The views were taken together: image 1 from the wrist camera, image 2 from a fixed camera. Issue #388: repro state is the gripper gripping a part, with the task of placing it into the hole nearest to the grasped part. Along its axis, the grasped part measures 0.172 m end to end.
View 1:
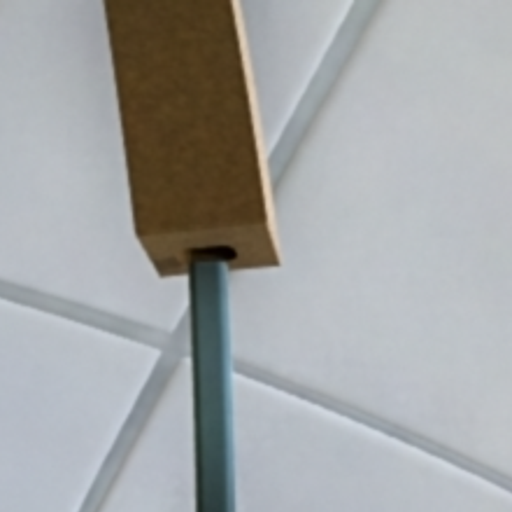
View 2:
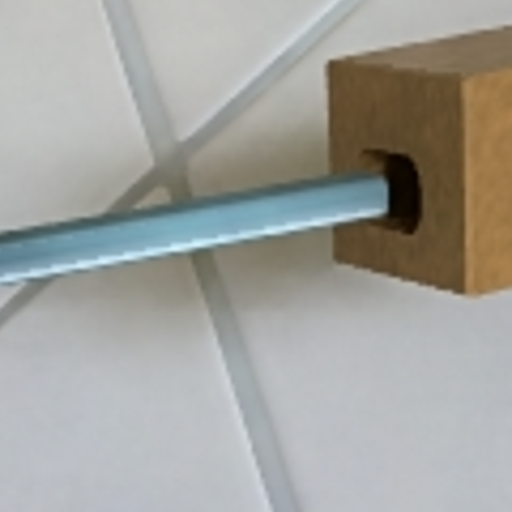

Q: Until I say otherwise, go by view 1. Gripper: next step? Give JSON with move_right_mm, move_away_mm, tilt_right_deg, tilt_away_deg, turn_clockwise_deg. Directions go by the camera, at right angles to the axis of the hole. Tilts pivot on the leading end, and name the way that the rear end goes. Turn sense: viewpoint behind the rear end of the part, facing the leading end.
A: {"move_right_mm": 0.0, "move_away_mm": 0.1, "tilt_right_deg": 4, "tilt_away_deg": 1, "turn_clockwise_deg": 0}
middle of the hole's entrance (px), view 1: (206, 255)
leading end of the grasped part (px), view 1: (207, 265)
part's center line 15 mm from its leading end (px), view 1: (212, 386)
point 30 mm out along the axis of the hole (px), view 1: (231, 502)
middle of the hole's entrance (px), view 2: (388, 191)
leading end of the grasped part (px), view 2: (369, 193)
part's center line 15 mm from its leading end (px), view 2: (161, 230)
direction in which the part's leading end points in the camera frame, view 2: [0.92, -0.22, 0.33]
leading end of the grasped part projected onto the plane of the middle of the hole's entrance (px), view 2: (388, 189)
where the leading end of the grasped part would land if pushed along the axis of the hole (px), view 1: (206, 254)

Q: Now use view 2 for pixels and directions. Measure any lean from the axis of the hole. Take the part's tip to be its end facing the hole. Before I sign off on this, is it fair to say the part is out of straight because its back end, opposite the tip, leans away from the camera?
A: Yes

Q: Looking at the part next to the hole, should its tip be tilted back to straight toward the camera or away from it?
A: Its tip should be tilted back away from the camera.

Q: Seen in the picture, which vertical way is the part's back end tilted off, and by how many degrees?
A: Up, 2°
